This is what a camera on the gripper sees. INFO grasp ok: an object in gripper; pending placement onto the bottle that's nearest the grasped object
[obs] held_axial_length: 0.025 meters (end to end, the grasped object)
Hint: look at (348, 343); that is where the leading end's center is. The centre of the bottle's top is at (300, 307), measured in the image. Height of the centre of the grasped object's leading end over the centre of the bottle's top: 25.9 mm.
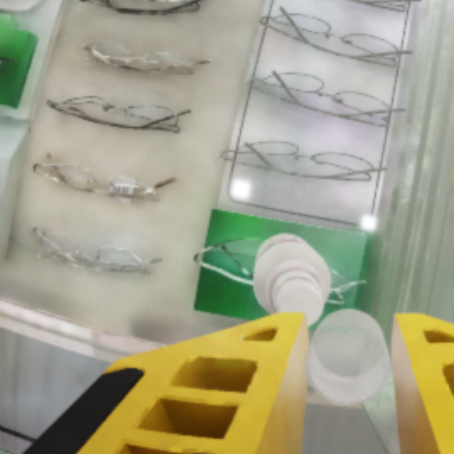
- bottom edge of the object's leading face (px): (348, 377)
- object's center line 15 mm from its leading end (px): (348, 356)
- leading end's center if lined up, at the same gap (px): (307, 328)
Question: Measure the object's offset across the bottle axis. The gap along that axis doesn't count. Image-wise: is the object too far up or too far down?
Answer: Too far down
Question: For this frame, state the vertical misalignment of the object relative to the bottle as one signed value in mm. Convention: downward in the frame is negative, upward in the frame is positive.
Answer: -3.9 mm
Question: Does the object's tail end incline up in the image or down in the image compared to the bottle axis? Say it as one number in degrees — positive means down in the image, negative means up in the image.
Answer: -5
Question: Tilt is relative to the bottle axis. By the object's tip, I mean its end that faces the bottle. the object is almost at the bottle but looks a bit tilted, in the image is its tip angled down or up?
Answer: its tip is angled down.
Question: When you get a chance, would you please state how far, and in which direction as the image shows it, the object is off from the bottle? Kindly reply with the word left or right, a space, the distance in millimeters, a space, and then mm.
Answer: right 9.6 mm
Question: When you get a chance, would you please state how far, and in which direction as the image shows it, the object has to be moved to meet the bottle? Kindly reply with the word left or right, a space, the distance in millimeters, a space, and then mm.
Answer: left 9.6 mm
